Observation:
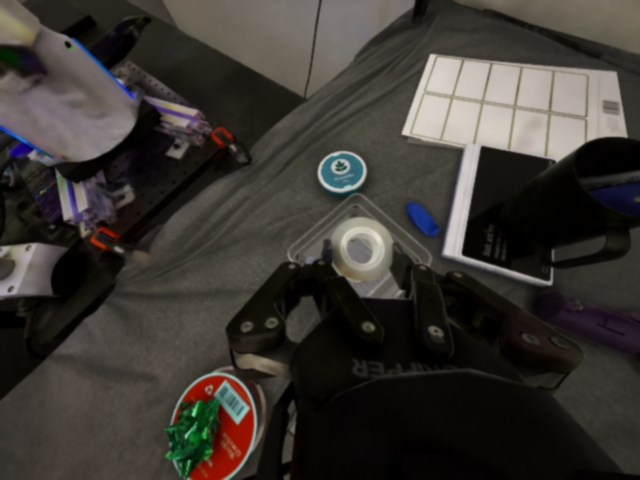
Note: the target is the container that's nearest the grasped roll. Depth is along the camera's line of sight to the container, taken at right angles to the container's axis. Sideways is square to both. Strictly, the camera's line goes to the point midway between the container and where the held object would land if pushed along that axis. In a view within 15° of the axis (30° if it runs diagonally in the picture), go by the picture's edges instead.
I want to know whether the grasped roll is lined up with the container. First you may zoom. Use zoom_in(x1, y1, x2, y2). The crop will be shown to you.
zoom_in(250, 160, 480, 390)
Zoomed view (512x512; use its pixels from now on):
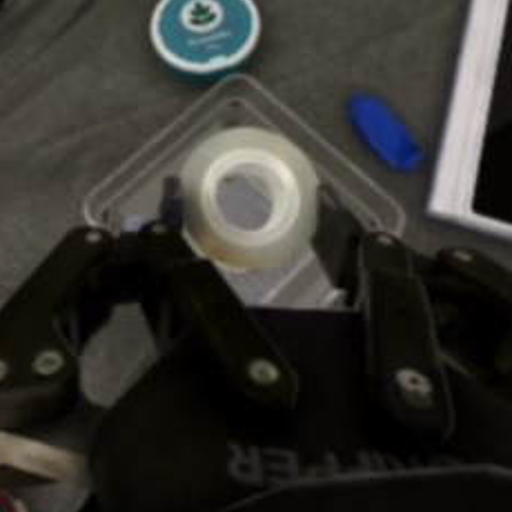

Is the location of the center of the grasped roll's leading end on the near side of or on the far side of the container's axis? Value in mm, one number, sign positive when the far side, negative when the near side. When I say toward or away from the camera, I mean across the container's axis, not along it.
1.9

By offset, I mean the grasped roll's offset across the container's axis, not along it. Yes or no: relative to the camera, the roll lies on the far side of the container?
Yes

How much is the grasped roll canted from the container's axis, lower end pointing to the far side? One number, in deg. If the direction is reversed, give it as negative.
4

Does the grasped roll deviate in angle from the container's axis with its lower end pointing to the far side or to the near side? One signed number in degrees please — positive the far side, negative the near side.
4

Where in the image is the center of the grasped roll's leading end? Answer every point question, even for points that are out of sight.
[240, 204]

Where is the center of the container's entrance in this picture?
[237, 211]

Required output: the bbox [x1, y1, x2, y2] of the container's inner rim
[80, 70, 409, 389]

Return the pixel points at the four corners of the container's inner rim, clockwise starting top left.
[80, 205], [238, 70], [409, 217], [237, 389]

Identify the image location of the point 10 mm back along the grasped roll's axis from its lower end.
[244, 199]

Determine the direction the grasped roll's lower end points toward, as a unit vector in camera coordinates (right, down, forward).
[0.01, 0.22, 0.98]

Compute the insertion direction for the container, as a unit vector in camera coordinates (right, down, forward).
[0.10, 0.32, 0.94]

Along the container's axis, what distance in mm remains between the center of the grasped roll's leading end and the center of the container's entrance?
Unclear from this far: roughly 0 to 16 mm. A closer look would help.

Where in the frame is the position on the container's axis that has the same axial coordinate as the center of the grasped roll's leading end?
[238, 208]

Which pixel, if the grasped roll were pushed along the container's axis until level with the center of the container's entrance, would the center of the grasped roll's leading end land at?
[239, 207]

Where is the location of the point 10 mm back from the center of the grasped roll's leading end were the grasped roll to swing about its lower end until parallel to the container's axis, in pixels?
[242, 197]

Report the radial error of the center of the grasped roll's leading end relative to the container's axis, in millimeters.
1.9

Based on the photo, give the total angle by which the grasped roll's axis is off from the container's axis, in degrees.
8
